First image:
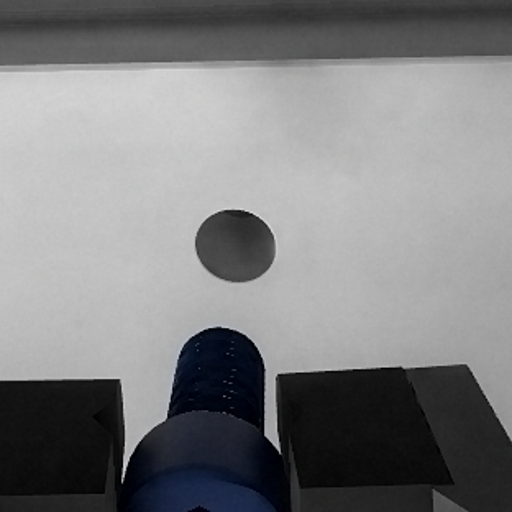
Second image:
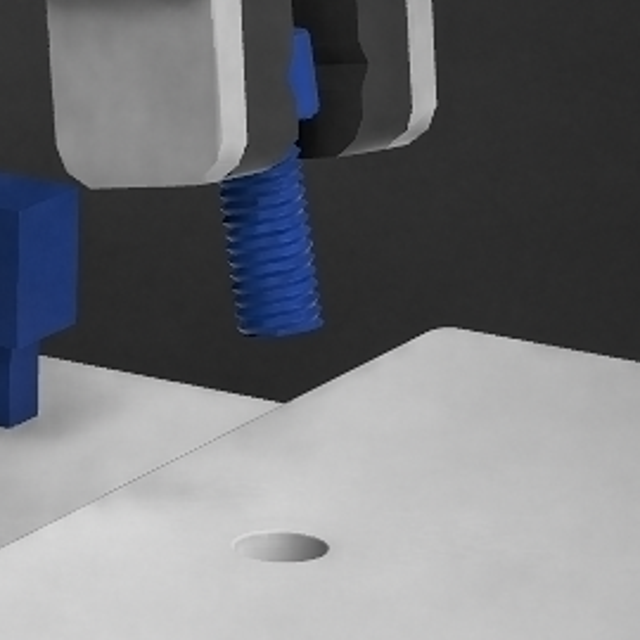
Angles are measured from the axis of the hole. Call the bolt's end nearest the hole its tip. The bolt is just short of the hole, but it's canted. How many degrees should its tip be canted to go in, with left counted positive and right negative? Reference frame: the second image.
+10°
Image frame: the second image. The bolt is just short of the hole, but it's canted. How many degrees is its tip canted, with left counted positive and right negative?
-10°
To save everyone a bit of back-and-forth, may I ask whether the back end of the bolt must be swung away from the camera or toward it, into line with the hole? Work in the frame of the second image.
Toward
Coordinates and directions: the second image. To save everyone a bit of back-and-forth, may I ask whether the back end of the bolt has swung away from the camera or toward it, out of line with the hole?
Away
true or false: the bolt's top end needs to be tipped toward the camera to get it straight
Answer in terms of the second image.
true
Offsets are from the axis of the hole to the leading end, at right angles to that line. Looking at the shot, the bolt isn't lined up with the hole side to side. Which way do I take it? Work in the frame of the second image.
Right
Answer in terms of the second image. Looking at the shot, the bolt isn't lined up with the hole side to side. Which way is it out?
Left
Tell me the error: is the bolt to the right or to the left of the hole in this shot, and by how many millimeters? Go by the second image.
To the left, 1 millimeter
